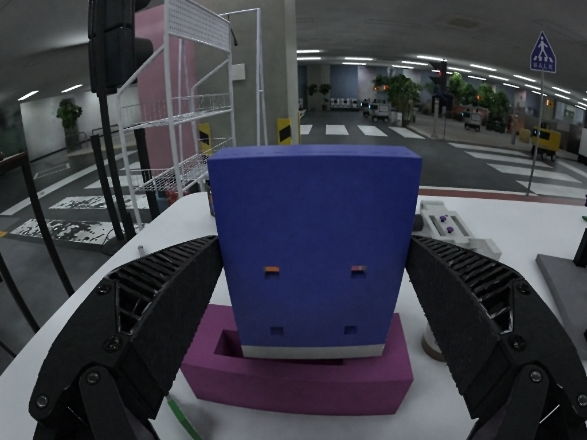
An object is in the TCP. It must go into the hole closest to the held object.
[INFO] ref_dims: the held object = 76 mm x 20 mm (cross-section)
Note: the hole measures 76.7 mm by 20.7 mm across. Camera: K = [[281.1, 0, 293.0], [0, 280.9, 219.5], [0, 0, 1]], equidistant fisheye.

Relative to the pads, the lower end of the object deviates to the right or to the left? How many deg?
0°

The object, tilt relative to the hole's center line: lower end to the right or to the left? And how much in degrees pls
0°

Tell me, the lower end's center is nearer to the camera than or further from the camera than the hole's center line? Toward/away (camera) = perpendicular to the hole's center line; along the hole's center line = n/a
Nearer

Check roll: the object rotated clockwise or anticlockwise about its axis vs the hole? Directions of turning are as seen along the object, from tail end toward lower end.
Anticlockwise

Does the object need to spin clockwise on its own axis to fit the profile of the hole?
Yes

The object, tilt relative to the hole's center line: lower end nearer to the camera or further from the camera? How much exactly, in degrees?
0°
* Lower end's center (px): [312, 345]
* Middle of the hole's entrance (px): [280, 348]
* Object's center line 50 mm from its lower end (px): [314, 277]
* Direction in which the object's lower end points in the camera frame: [0.03, 0.90, 0.44]

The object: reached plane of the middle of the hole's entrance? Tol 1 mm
No
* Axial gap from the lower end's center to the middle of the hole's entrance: 4.2 mm
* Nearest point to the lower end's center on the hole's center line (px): [279, 343]
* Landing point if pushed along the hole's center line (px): [312, 349]
